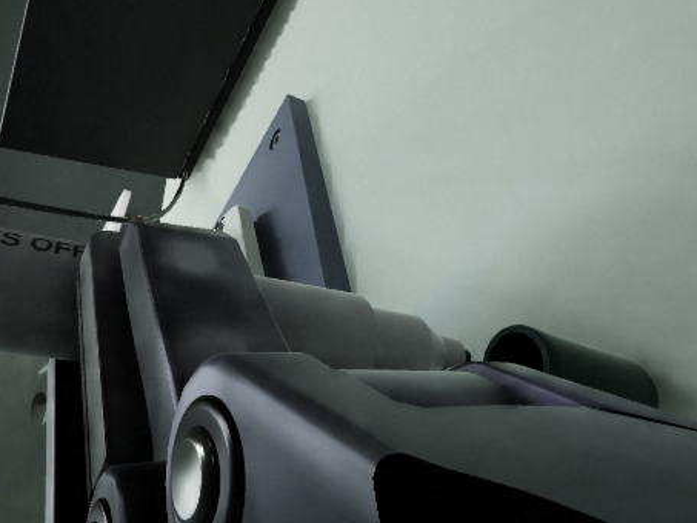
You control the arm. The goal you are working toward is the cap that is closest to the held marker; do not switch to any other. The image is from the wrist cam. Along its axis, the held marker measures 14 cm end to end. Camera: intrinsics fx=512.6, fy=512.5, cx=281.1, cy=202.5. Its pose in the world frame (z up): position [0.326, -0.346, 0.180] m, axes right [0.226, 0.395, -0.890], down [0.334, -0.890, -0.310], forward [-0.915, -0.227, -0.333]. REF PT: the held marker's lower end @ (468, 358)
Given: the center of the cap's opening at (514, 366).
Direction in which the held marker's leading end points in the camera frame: [0.89, 0.23, 0.40]
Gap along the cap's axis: 6.5 mm

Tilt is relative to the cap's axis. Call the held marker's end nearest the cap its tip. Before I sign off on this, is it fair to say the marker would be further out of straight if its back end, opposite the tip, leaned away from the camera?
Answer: No

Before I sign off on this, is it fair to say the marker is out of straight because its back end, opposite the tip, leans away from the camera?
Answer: No

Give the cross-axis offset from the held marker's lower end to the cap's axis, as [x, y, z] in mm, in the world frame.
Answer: [5.1, 3.4, 0.0]

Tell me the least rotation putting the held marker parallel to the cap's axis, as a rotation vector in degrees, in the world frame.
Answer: [-3, -5, 0]

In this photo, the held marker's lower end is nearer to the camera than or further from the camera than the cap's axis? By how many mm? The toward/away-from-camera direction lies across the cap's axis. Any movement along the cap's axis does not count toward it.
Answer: Further, 6.0 mm

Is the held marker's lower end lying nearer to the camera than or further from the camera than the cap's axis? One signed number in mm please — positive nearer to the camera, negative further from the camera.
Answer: -6.0

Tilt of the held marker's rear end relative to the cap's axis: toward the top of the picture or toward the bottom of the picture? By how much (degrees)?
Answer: Down, 5°

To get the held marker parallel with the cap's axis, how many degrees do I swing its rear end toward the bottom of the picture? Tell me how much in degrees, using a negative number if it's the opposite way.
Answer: -5

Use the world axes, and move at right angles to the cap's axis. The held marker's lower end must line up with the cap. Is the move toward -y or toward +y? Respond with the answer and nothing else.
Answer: +y

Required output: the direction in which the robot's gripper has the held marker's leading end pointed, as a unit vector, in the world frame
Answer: [-0.09, 0.05, -0.99]
